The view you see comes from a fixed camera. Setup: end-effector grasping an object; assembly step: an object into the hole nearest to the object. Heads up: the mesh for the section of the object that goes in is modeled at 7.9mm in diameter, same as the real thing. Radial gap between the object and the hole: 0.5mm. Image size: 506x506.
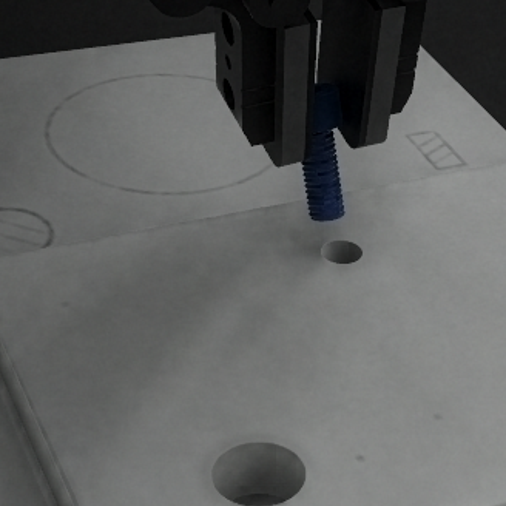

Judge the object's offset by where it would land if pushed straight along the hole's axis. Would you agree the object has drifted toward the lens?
No
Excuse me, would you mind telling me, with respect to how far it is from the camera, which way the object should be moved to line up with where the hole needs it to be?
Nearer the camera
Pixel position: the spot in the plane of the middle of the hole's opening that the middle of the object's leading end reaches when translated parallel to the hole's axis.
[325, 245]
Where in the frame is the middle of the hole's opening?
[341, 251]
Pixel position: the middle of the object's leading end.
[327, 215]
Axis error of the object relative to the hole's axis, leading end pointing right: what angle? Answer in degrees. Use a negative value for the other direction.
+10.4
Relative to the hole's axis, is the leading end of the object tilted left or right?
right
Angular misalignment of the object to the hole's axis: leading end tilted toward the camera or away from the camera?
toward
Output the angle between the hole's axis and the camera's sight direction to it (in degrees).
55.3 degrees
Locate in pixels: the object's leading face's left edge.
[309, 217]
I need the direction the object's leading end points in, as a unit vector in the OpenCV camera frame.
[0.08, 0.89, 0.45]
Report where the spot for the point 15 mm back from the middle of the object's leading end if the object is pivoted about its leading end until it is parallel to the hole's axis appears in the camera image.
[329, 156]
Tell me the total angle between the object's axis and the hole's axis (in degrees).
18.6 degrees
